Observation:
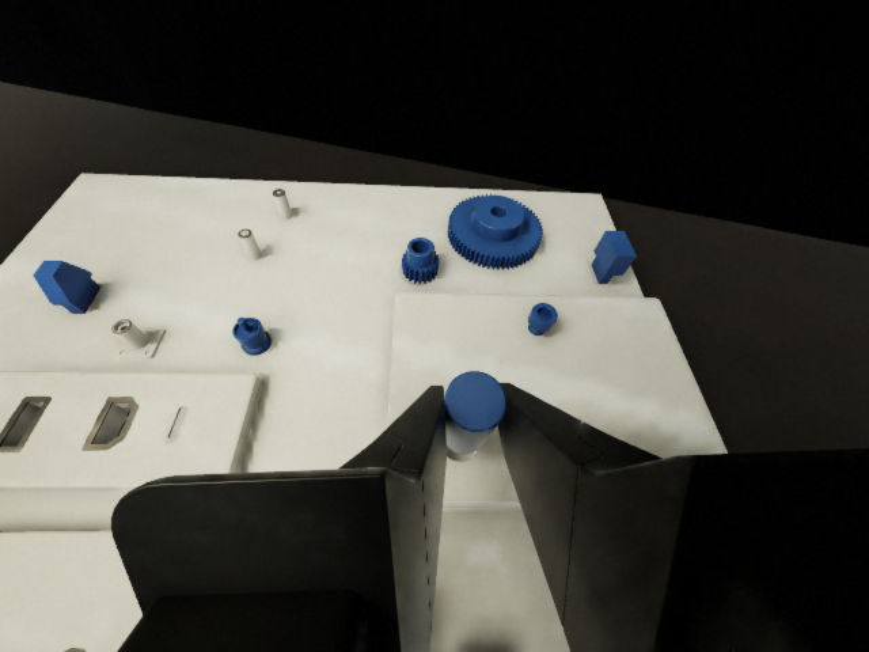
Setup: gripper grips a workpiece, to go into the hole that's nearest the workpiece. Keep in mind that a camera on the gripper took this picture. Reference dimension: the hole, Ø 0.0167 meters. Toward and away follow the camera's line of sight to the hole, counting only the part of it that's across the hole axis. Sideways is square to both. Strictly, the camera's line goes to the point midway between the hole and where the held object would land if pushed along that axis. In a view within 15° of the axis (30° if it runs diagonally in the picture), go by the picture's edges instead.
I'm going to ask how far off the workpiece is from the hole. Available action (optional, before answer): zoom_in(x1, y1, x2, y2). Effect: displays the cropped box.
zoom_in(360, 340, 550, 530)
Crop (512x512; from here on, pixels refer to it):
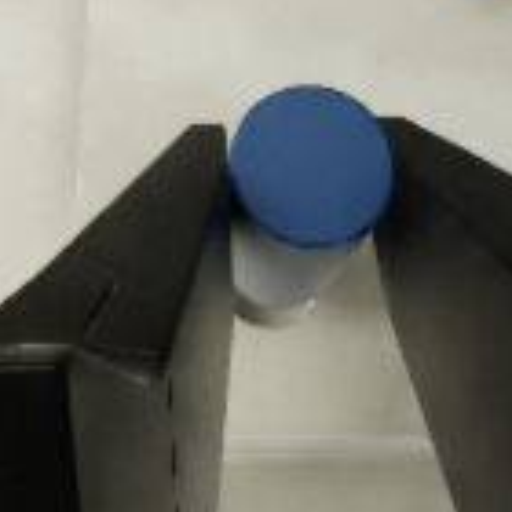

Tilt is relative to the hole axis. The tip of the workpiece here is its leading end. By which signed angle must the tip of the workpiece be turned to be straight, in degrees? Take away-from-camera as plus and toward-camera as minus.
-8.3°

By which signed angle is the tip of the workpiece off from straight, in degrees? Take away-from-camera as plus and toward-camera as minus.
+8.3°

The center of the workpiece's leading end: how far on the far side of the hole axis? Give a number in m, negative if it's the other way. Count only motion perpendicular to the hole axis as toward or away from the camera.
-0.0024

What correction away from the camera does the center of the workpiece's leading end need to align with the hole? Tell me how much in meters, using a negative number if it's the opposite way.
0.0024
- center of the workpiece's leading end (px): (280, 250)
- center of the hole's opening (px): (267, 272)
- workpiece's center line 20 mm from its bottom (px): (290, 222)
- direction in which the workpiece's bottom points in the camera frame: [0.01, 0.44, 0.90]
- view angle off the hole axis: 17.1°
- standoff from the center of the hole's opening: 0.0195 m
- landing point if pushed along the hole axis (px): (265, 287)
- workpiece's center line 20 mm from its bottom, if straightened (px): (299, 201)
